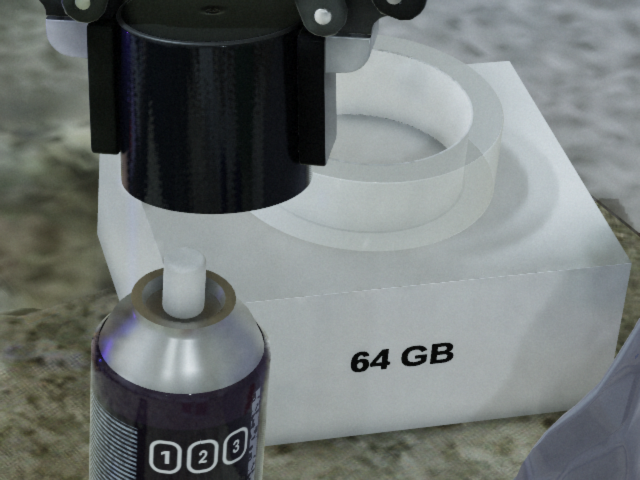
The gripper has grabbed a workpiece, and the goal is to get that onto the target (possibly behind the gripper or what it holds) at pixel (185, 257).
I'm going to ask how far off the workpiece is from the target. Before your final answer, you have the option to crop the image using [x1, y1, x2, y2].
[40, 0, 410, 370]
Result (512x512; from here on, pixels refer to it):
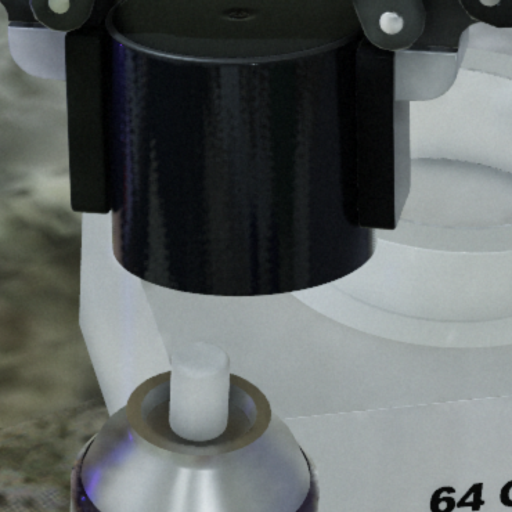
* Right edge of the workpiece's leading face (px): [377, 242]
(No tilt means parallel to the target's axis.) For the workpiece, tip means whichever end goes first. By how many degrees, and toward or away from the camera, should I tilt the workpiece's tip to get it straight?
12 degrees, away from the camera.
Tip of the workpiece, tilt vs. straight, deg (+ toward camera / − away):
12°
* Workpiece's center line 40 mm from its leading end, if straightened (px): [256, 70]
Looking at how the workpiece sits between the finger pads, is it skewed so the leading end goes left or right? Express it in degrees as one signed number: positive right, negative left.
1
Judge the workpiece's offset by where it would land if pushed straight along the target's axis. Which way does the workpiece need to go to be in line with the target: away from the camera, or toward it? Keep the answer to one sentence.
It needs to go away from the camera.
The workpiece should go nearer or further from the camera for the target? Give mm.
Further, 7.1 mm.
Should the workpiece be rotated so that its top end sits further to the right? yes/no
yes
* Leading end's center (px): [245, 244]
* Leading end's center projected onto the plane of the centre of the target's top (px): [236, 378]
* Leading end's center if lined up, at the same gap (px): [209, 221]
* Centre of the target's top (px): [201, 356]
